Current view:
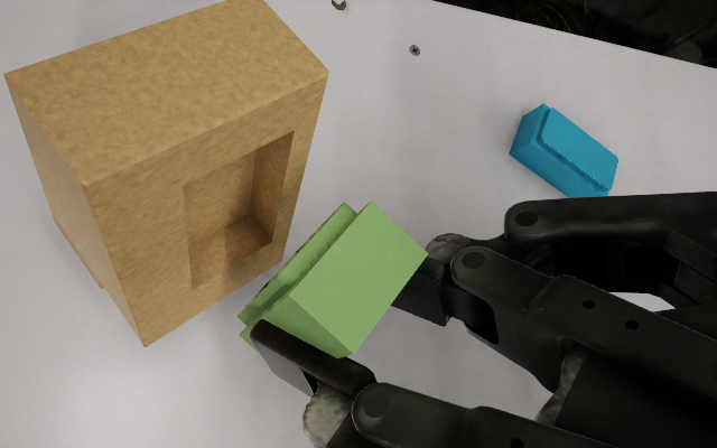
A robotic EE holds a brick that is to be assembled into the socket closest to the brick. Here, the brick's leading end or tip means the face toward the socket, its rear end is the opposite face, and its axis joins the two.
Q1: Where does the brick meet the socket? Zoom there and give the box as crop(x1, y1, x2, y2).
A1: crop(80, 40, 450, 410)
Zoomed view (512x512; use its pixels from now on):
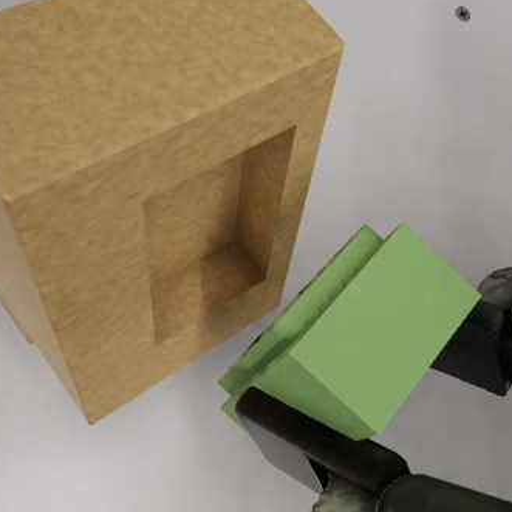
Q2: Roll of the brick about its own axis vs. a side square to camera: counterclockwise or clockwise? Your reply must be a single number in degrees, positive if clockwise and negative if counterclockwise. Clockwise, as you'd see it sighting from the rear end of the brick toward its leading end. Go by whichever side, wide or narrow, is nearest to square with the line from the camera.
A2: 20.2
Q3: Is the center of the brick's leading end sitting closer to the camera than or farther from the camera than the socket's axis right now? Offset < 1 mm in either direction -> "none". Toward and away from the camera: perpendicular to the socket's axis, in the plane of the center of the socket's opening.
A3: Closer
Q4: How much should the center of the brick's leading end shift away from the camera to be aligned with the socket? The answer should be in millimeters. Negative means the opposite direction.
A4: 4.5
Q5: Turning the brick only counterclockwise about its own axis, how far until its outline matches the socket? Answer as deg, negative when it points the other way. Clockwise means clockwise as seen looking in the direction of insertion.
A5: -0.9
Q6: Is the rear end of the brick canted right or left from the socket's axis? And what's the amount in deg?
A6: 9.3 degrees right
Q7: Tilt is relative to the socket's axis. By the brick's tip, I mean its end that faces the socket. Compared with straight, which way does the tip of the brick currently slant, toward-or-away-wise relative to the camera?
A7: Toward the camera
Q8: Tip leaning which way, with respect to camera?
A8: Toward the camera.
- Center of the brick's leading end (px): (282, 312)
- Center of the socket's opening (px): (217, 249)
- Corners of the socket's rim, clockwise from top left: (141, 201), (296, 124), (265, 279), (155, 346)
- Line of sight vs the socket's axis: 67.4 degrees
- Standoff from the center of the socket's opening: 21.4 mm
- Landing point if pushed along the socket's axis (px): (221, 235)
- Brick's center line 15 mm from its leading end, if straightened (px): (327, 369)
